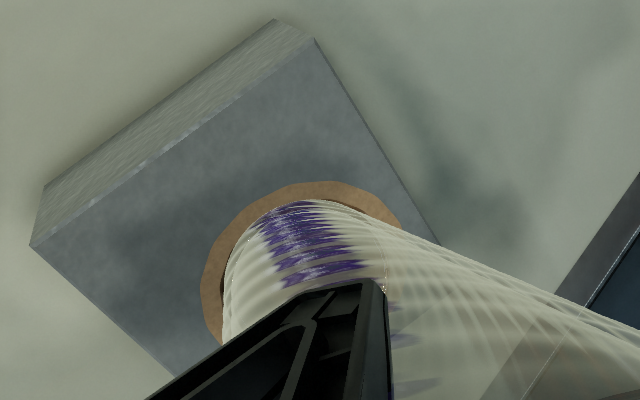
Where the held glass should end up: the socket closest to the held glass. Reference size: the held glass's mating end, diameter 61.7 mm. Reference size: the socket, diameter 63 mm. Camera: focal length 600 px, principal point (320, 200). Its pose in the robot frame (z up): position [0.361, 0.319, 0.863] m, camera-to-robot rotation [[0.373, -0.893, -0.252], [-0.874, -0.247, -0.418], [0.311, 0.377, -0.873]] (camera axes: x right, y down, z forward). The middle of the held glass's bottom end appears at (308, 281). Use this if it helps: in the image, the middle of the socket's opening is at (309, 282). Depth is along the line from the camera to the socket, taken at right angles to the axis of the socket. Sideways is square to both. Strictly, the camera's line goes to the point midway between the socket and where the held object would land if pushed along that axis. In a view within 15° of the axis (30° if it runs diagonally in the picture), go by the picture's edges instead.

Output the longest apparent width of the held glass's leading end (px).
169
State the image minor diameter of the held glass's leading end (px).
155
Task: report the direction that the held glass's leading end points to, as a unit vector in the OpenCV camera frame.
[-0.23, -0.20, 0.95]
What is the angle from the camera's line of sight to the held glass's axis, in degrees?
23
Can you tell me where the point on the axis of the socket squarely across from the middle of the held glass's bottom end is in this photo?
(314, 290)
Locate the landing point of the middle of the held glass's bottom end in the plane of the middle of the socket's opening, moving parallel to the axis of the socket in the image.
(303, 273)
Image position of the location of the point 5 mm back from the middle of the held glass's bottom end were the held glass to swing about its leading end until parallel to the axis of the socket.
(313, 288)
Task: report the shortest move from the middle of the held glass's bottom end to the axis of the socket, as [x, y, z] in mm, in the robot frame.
[-2.9, -3.4, 0.0]
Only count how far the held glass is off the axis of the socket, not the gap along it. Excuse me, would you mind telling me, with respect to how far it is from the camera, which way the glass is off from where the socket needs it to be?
Too near the camera
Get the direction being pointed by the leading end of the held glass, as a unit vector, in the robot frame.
[-0.14, -0.15, -0.98]
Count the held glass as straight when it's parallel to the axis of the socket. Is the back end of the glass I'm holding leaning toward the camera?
Yes.
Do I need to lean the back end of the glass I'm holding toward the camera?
No.
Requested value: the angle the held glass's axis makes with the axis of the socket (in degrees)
12
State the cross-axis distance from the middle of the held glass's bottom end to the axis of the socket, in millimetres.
4.5
